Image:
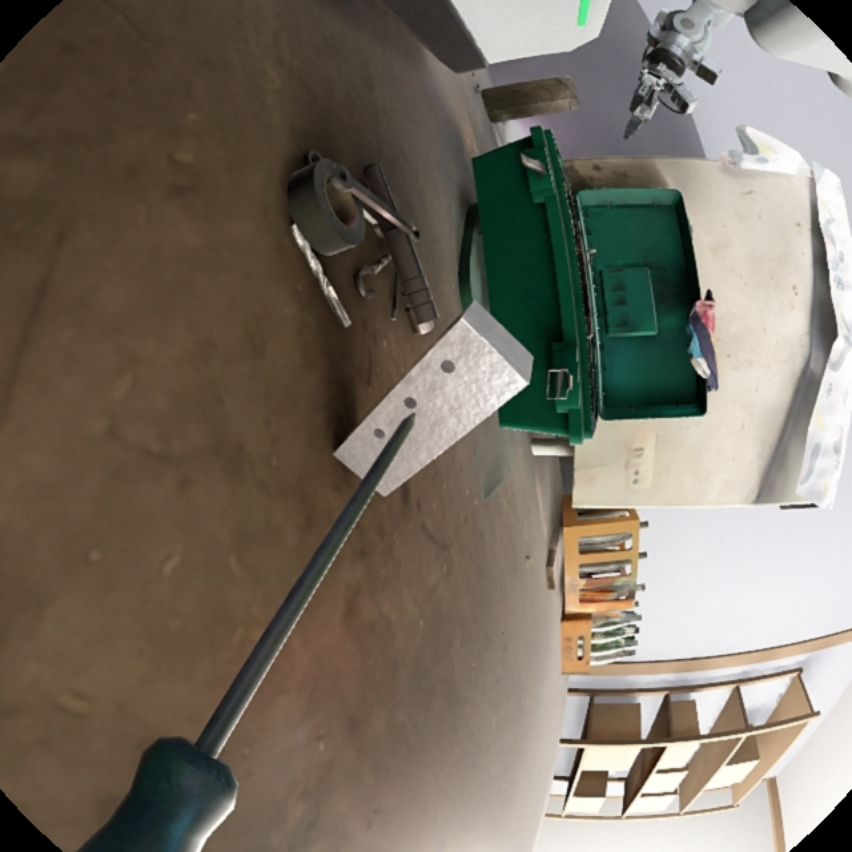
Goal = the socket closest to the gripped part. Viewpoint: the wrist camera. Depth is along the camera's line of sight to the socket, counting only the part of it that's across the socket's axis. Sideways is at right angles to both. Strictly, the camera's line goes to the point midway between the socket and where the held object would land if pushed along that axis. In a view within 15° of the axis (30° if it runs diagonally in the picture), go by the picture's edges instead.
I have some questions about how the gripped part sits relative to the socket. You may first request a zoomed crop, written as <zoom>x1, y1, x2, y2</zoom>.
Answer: <zoom>360, 310, 500, 450</zoom>
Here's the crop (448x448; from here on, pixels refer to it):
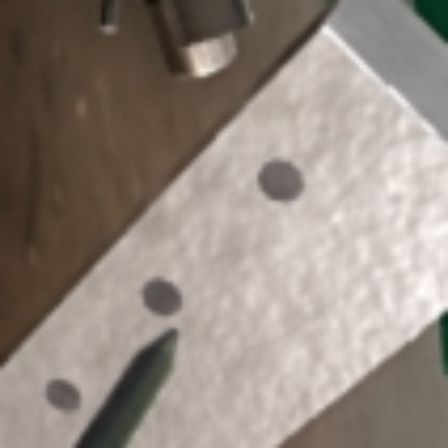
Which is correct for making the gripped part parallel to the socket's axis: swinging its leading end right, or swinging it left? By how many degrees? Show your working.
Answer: Leading end at (173, 333)
20 mm back along its center line: (121, 414)
If it were straight, that would be at (122, 415)
The difference has a component of 1.5 px left
At about 7.84 px/mm, that's 1.5 / 7.84 = 0.2 mm
Its tail end leans asin(0.2 / 20) = 1° that way, so its leading end points right
Answer: 1° left
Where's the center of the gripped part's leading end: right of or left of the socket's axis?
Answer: Right
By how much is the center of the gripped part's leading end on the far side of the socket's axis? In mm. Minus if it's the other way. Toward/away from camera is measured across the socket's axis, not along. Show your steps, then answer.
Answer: Leading end at (173, 333), socket at (161, 297)
Gap along the axis ≈ 10.9 mm
Pushed straight in, it lands at (197, 294)
Its miss has a component of 21.6 px toward the camera
Scale that way ≈ 5.47 px/mm
Offset = 21.6 / 5.47 = 3.9 mm
Answer: -3.9
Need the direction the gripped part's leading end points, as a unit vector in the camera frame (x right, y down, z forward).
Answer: [0.31, -0.54, 0.79]
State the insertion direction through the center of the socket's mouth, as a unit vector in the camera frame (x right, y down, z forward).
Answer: [0.30, -0.54, 0.78]
